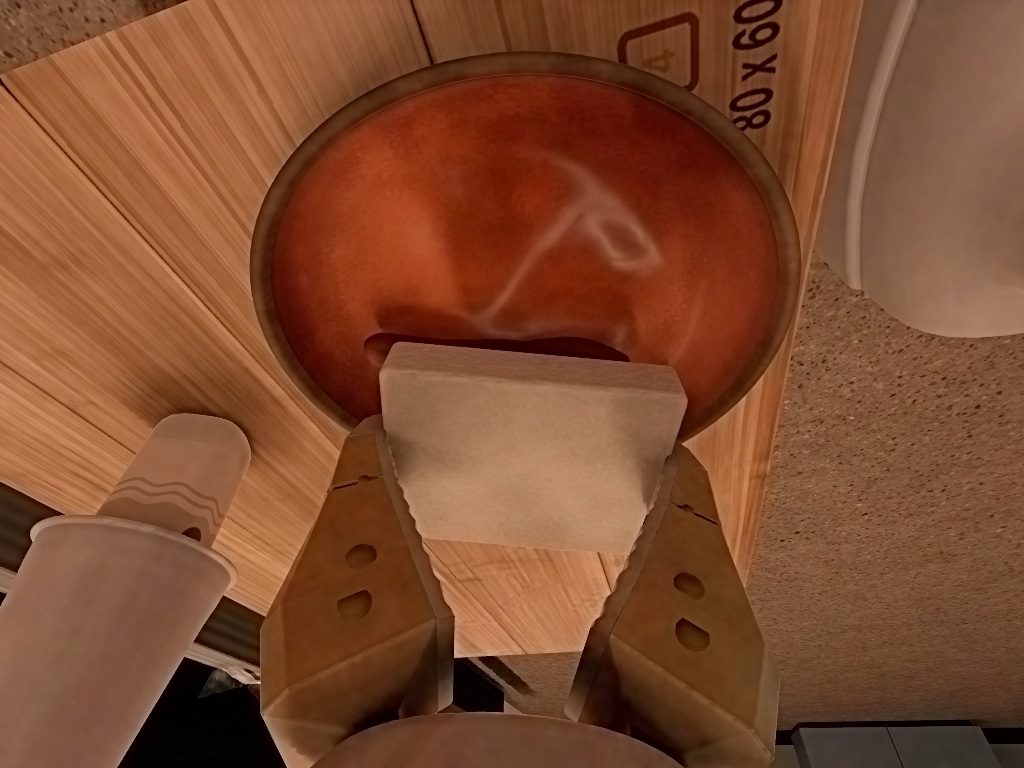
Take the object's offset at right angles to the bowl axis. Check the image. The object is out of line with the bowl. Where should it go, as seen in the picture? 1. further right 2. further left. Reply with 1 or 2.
2

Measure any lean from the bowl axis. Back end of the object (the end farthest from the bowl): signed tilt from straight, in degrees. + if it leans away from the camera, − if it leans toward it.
-13°

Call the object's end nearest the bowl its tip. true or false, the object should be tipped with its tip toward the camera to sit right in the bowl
true

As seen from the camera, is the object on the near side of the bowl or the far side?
far
